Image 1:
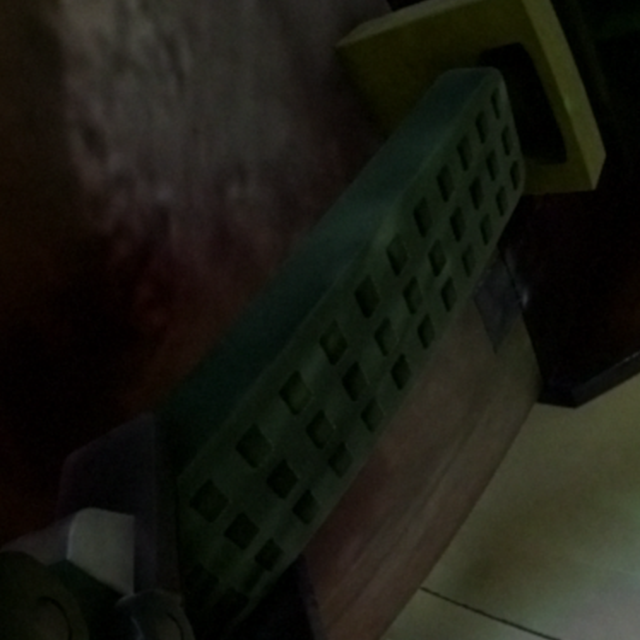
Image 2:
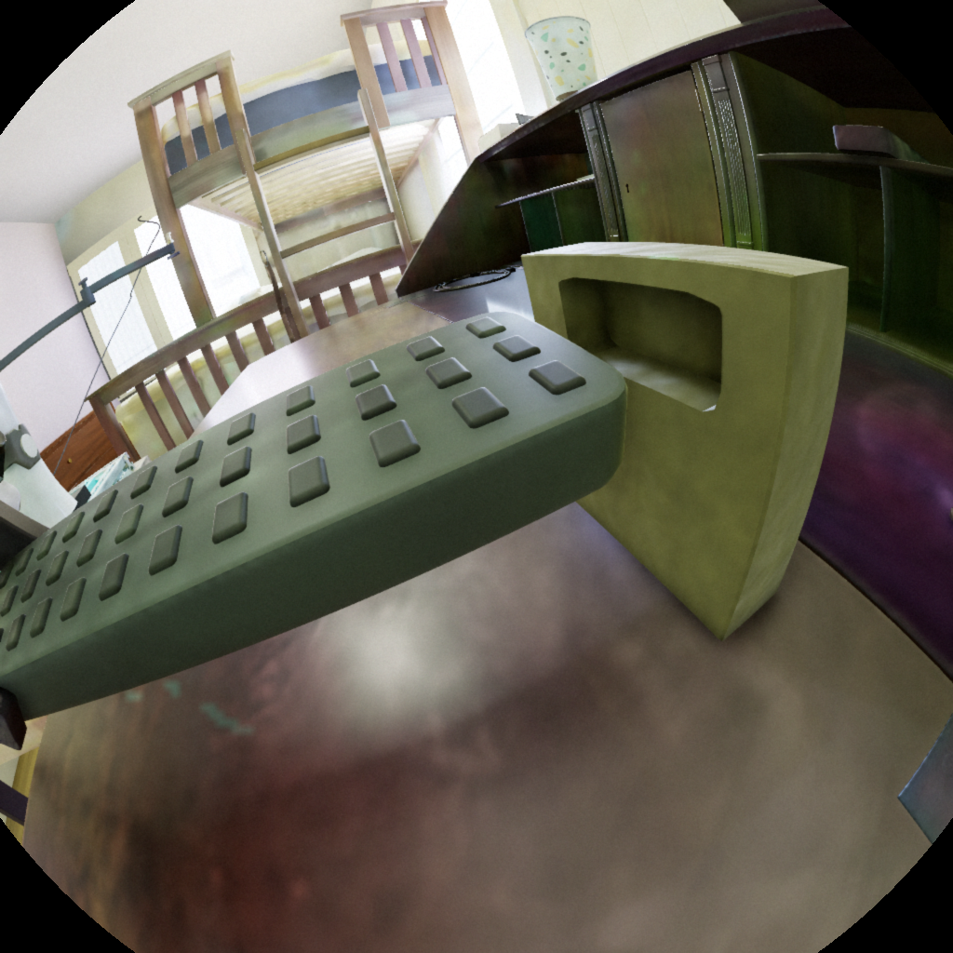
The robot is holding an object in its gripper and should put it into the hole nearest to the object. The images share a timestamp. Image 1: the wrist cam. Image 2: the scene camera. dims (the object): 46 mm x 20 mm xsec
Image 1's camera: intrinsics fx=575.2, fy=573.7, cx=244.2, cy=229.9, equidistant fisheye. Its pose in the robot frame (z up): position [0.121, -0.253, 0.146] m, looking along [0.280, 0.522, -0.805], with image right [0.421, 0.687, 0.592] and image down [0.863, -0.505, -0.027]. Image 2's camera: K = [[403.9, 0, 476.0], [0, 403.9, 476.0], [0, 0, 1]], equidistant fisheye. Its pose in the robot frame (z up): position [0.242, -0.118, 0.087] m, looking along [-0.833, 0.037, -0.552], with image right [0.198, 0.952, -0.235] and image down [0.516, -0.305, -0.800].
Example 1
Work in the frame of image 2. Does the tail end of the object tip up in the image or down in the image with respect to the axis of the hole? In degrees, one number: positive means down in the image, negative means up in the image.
0

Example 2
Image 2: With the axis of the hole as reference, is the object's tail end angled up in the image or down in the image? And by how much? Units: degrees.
0°

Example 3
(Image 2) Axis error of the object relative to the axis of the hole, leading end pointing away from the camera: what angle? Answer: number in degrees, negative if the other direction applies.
0

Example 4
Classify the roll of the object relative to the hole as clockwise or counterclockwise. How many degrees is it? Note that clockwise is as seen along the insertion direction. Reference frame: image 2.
clockwise, 9°

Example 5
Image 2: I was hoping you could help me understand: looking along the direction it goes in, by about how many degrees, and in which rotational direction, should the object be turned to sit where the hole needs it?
9° counterclockwise

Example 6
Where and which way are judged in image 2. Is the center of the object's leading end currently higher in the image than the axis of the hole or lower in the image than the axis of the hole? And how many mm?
lower, 3.9 mm

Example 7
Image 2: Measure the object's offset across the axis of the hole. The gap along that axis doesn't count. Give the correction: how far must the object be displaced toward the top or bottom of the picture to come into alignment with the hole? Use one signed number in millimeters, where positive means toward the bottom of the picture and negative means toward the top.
-3.9 mm

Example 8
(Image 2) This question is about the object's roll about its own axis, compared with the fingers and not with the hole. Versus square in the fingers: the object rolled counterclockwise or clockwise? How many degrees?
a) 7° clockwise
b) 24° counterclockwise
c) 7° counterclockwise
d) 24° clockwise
a

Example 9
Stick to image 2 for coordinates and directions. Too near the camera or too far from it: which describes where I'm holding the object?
Too far from it.

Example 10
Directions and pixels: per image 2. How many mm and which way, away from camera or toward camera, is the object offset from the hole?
5.8 mm away from the camera.
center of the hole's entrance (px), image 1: (522, 108)
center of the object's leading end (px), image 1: (491, 122)
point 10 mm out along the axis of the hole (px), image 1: (514, 124)
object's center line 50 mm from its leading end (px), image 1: (427, 223)
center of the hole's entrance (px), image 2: (627, 332)
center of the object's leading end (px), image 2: (566, 374)
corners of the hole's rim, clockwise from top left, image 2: (556, 276), (721, 298), (719, 420), (570, 355)
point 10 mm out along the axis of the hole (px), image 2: (588, 345)
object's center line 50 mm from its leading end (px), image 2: (319, 476)
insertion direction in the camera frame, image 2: [0.90, -0.39, 0.18]
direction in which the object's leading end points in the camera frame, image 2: [0.90, -0.40, 0.18]
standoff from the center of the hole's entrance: 13.5 mm
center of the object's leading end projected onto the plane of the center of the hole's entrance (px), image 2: (618, 355)
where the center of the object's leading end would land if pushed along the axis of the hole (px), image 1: (503, 101)

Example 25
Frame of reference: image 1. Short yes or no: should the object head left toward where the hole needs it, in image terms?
No

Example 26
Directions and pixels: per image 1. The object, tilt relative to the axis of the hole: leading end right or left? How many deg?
0°
